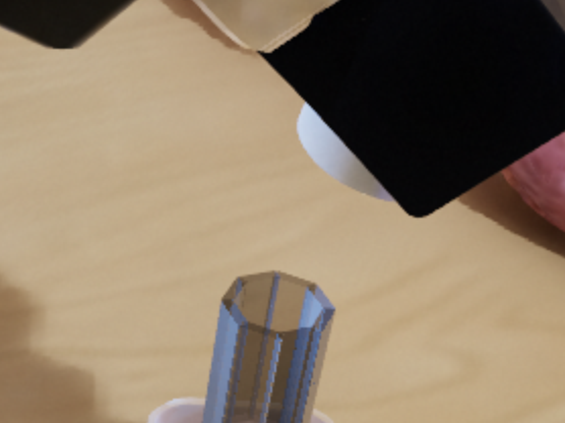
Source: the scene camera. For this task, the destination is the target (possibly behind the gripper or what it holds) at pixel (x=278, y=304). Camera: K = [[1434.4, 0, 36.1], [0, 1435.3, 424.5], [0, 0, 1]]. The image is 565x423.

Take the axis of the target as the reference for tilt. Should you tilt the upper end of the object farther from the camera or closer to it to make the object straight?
farther
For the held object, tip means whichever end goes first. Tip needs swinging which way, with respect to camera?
Toward the camera.
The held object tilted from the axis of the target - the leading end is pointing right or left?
Left
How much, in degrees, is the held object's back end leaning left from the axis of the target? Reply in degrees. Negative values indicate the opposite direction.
-13
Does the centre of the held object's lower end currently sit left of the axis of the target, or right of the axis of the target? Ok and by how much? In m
Right, 0.007 m
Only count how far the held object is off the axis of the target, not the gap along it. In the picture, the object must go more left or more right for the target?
More left
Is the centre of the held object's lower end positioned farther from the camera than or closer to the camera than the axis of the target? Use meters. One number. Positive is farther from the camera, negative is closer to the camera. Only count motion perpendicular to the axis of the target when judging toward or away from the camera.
-0.002
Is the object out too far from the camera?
No
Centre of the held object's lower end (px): [375, 149]
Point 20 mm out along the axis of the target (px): [304, 159]
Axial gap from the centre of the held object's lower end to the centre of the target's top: 0.024 m
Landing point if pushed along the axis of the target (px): [337, 327]
